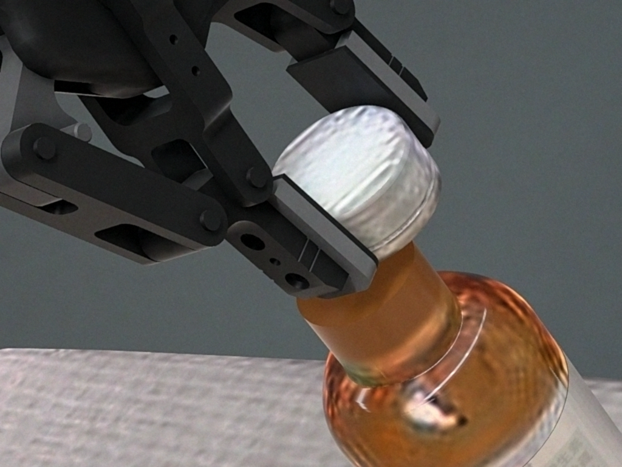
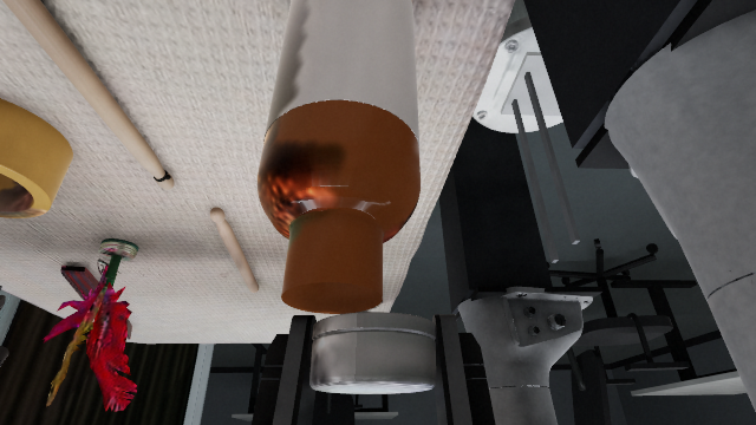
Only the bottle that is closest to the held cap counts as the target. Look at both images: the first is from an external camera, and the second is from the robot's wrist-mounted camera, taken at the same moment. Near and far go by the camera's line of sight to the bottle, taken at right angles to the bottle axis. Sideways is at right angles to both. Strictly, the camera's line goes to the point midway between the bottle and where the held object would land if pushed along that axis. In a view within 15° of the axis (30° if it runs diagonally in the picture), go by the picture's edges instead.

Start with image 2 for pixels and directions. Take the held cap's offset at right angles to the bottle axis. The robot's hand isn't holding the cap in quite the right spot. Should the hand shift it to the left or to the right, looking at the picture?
It should shift it to the left.
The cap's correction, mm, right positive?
-14.3 mm
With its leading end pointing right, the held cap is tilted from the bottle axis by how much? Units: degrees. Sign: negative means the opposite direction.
0.6
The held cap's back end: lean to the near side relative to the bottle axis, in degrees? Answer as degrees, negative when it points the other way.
-1.5
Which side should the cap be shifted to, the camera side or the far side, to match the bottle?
The camera side, 2.4 mm.
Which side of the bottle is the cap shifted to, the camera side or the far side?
The far side, 2.4 mm.
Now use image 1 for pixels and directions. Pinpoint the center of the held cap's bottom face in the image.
[369, 209]
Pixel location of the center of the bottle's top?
[354, 274]
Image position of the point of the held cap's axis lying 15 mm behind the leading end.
[342, 170]
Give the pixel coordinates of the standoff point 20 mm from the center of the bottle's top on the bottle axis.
[317, 223]
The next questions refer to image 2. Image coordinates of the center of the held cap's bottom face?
[374, 327]
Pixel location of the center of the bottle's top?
[332, 299]
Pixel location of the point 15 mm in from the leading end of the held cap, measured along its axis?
[374, 375]
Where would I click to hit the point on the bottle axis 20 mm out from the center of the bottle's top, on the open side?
[329, 361]
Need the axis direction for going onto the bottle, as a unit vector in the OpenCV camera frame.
[-0.02, -0.87, 0.50]
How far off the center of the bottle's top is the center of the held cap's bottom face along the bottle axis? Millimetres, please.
8.7 mm
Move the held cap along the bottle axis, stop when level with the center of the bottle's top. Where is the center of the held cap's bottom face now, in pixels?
[374, 302]
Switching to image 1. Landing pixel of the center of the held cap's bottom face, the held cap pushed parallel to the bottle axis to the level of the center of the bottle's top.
[385, 231]
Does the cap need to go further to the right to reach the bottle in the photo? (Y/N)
N
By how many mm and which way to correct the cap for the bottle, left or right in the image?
12.8 mm left
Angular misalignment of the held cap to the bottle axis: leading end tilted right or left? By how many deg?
left, 0.4°
